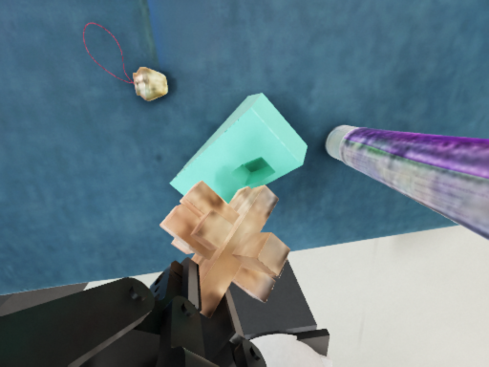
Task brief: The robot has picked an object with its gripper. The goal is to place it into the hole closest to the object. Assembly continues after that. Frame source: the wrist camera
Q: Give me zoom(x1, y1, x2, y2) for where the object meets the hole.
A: zoom(140, 110, 350, 320)
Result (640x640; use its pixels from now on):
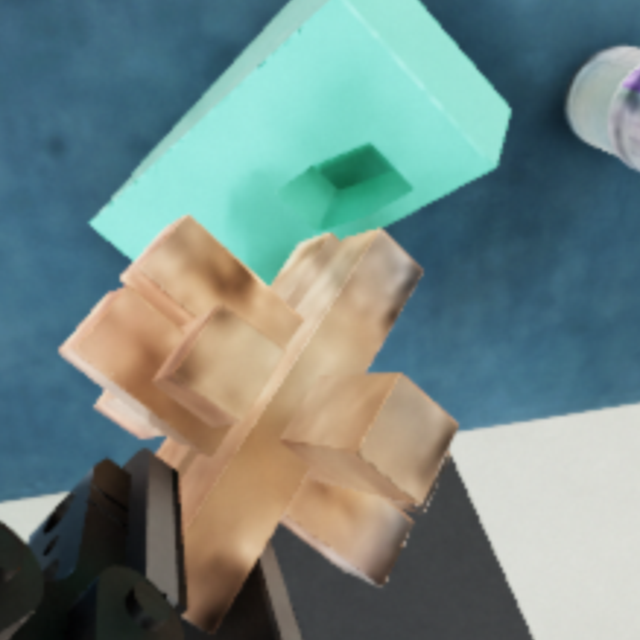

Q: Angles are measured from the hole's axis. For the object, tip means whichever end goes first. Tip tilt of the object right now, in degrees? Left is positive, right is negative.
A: -7°

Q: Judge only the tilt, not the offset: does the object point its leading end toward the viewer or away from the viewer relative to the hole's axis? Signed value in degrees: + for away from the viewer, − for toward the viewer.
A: -15

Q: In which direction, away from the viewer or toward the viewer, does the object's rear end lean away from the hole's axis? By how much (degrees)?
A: Away, 15°

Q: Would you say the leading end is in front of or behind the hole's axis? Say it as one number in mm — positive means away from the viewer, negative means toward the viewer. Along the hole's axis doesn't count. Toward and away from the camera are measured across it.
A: 6.3

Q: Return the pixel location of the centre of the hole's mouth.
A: (341, 190)

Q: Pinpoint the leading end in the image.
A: (358, 254)

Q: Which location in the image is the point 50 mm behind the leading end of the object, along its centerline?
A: (225, 461)

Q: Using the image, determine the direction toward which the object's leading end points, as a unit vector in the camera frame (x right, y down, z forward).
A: [0.50, -0.72, 0.48]

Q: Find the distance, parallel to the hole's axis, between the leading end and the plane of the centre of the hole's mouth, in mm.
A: 9.1 mm

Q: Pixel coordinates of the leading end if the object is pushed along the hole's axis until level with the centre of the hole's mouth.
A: (370, 227)

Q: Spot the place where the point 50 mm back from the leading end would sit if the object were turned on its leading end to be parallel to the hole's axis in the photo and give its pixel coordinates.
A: (269, 460)
